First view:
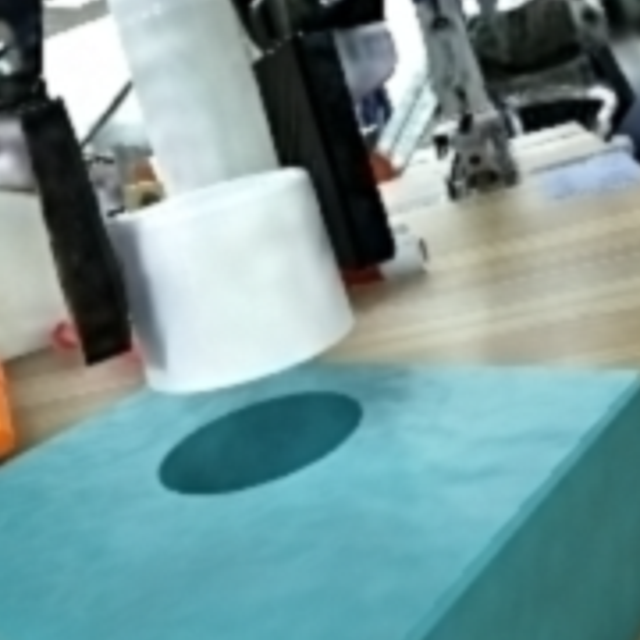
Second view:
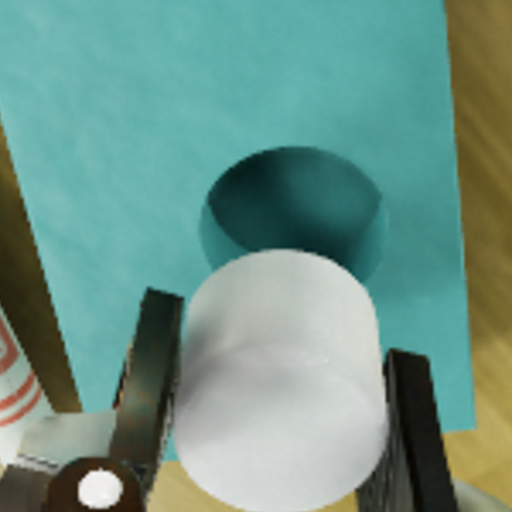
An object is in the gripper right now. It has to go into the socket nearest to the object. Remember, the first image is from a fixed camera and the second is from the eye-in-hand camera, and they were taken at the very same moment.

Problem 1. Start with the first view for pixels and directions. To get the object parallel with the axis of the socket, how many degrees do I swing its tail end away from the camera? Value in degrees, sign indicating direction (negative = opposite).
0

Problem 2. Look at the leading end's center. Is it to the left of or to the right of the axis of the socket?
Right

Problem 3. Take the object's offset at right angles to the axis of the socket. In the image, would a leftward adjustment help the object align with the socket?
Yes

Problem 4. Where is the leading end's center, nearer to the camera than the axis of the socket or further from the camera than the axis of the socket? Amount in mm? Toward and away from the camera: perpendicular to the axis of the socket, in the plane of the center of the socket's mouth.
9.7 mm nearer
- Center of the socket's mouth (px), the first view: [260, 437]
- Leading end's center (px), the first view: [251, 348]
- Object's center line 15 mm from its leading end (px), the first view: [225, 258]
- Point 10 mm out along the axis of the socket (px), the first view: [243, 381]
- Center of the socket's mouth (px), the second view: [294, 230]
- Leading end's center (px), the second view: [281, 330]
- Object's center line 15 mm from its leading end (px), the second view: [280, 389]
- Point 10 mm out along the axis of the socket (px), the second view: [294, 260]
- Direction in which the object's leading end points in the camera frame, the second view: [-0.02, -0.39, 0.92]
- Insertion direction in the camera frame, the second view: [-0.01, -0.39, 0.92]
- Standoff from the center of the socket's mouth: 17.4 mm
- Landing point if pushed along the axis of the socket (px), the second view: [282, 273]
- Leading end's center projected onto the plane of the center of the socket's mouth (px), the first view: [282, 453]

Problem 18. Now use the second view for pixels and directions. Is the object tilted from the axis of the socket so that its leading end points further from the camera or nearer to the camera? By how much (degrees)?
0°
